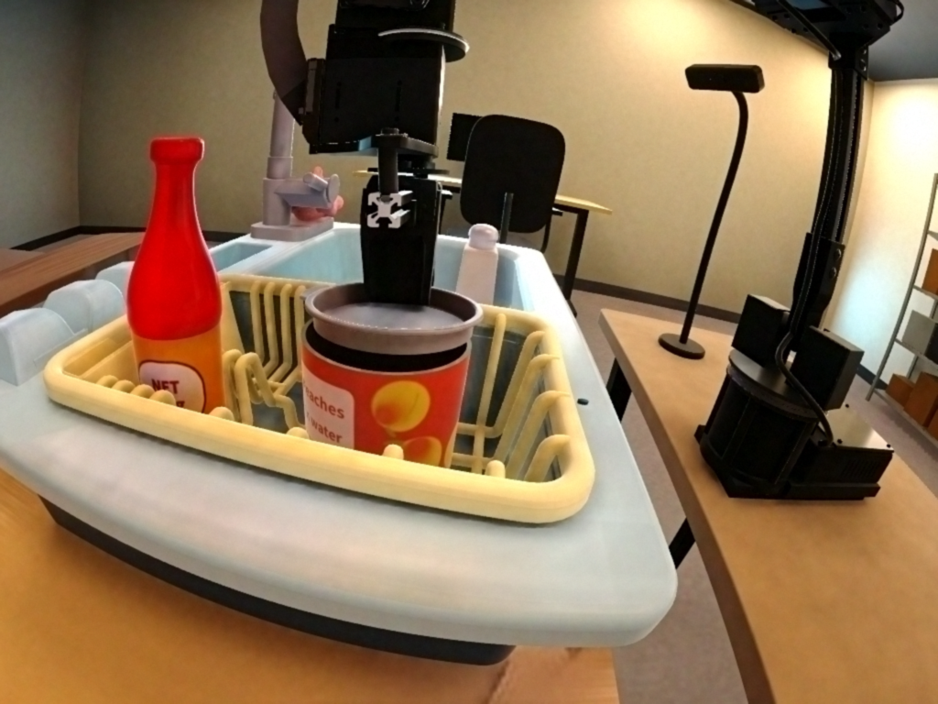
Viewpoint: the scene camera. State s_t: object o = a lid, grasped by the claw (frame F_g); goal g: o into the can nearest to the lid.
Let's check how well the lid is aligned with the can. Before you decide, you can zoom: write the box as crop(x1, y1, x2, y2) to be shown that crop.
crop(250, 190, 530, 470)
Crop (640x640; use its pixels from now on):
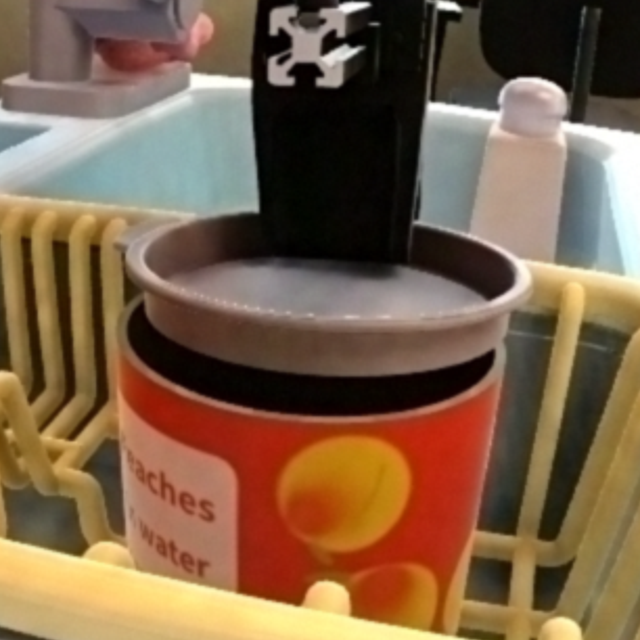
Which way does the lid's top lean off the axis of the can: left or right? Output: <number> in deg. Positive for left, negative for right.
1
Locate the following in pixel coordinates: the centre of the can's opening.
(311, 329)
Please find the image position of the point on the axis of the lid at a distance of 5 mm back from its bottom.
(328, 277)
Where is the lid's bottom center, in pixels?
(327, 307)
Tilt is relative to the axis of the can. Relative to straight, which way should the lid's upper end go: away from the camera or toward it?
Its upper end should go toward the camera.
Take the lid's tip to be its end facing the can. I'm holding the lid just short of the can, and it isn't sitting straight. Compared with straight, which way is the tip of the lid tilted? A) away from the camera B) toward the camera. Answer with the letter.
B
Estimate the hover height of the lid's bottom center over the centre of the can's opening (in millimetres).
3
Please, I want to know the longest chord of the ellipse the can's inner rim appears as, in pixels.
370
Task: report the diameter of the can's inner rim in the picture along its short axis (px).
150
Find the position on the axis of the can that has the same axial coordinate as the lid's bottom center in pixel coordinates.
(313, 311)
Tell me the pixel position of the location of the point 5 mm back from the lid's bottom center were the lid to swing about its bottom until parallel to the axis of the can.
(329, 278)
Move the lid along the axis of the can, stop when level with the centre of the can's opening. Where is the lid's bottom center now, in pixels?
(325, 325)
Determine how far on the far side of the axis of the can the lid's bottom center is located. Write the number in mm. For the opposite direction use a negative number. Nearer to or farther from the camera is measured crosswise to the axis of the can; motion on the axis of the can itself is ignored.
2
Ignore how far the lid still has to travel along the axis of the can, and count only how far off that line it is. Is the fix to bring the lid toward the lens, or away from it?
Toward the lens, 2 mm.
